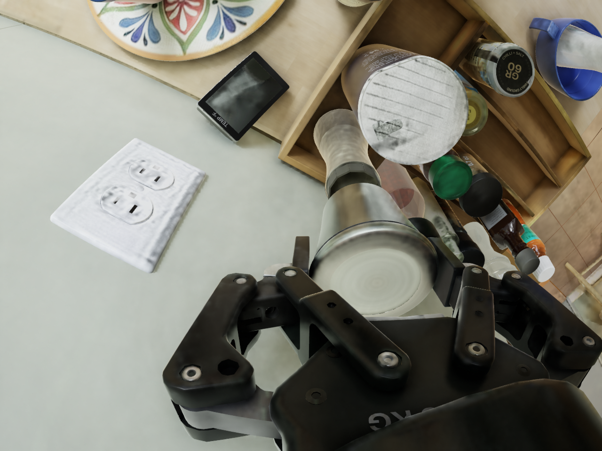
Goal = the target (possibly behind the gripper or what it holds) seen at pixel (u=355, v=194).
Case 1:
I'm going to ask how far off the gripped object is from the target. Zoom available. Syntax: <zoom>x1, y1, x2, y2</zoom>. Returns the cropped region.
<zoom>220, 70, 450, 300</zoom>
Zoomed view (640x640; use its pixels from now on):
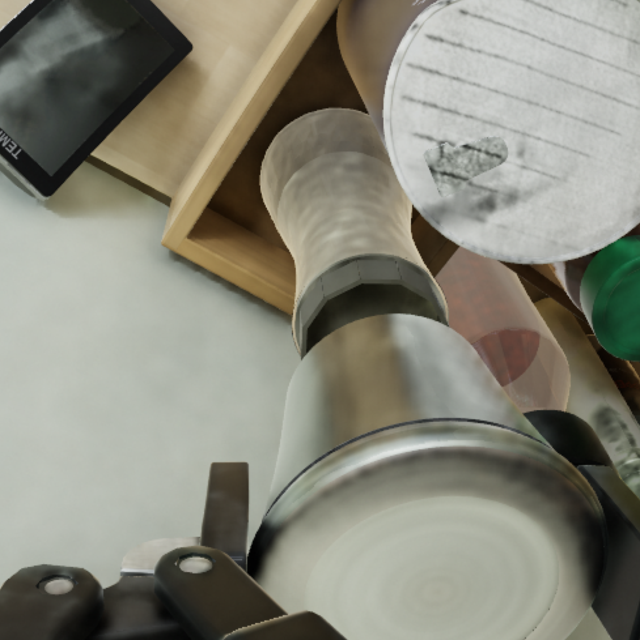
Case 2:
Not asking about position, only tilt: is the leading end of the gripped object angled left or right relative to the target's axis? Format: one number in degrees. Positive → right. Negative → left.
-1
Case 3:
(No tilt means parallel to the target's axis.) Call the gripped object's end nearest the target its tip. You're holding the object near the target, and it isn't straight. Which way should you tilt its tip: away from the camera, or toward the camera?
toward
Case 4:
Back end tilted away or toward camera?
toward
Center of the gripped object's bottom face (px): (389, 406)
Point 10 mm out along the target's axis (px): (380, 364)
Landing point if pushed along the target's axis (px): (366, 304)
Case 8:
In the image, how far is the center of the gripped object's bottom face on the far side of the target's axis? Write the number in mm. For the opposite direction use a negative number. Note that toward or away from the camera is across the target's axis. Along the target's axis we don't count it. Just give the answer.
-14
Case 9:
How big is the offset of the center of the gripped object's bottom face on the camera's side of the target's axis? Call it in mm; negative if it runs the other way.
14
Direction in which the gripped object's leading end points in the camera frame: [0.03, -0.56, 0.83]
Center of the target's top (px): (375, 346)
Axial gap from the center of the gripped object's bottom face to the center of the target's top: 50 mm
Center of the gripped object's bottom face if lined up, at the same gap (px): (399, 453)
